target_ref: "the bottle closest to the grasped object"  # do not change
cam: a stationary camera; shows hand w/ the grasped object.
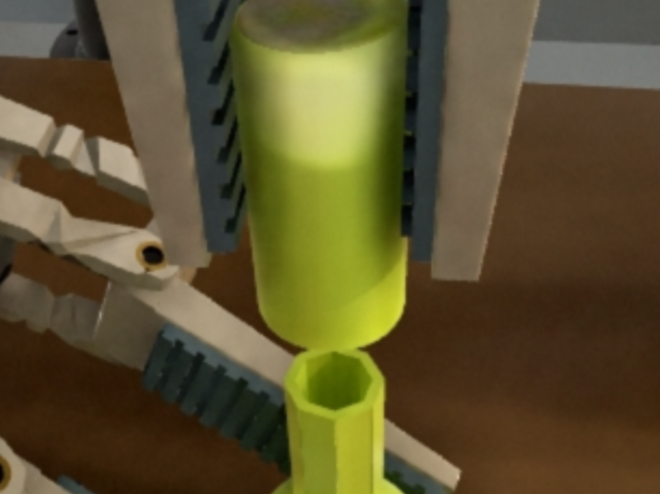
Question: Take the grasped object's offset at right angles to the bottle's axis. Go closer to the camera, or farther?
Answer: Farther.
